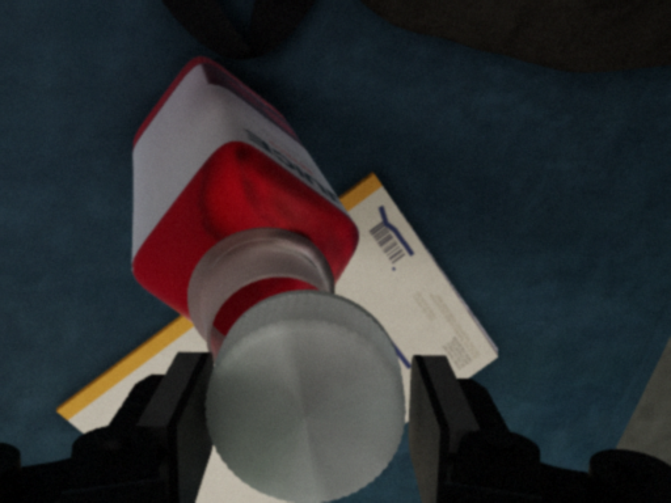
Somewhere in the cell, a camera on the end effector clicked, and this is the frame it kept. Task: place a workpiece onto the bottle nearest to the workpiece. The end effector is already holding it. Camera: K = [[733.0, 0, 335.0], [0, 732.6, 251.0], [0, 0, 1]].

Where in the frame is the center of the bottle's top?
(275, 334)

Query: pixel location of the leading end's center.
(308, 377)

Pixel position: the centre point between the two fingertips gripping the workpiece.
(311, 406)

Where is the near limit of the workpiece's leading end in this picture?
(283, 291)

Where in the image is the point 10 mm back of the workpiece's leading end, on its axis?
(307, 397)

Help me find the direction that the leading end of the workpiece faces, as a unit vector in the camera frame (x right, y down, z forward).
[-0.01, -0.25, 0.97]

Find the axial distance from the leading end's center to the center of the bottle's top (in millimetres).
23.8

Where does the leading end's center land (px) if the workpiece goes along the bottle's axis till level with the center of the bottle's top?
(288, 322)

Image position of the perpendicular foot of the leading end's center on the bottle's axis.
(294, 390)

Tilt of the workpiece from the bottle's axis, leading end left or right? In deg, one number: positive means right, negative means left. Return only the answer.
10.1

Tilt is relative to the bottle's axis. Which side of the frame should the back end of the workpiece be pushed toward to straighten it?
Right

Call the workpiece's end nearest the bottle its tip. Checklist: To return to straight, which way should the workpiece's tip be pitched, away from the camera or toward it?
The tip should be pitched 14.7° toward the camera.

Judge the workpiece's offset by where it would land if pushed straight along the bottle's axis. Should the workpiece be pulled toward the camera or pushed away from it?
pushed

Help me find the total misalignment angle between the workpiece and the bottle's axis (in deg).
17.8
